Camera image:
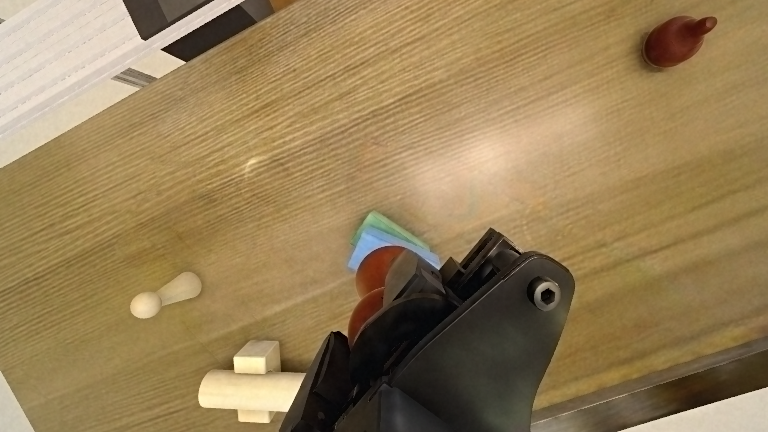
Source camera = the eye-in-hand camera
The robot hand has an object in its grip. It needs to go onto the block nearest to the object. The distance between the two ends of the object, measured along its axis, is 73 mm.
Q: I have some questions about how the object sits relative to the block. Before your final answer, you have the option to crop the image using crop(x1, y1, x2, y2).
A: crop(280, 180, 490, 390)
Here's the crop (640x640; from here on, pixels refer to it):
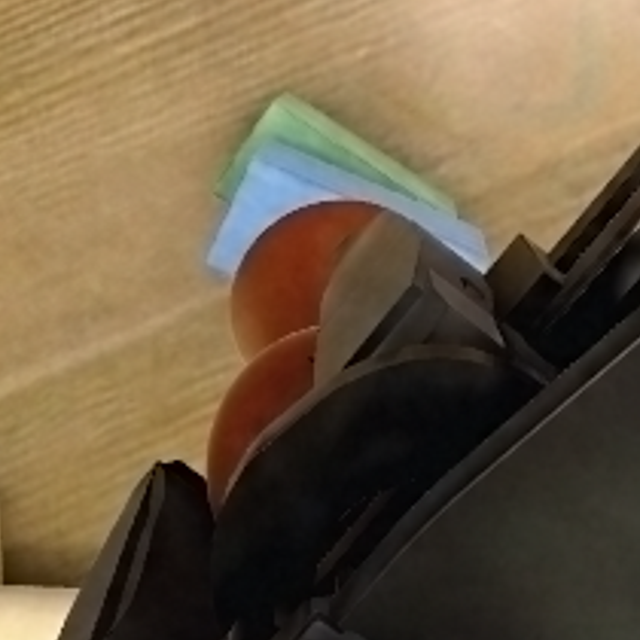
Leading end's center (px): [343, 309]
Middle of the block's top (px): [344, 263]
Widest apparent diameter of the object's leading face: 228 px
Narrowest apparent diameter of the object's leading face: 218 px
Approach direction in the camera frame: [0.10, -0.12, 0.99]
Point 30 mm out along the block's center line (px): [334, 304]
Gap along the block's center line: 52.9 mm
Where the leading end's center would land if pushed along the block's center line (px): [360, 235]
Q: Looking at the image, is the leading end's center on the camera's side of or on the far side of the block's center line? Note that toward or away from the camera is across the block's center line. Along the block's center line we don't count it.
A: Camera's side
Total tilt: 3.9°
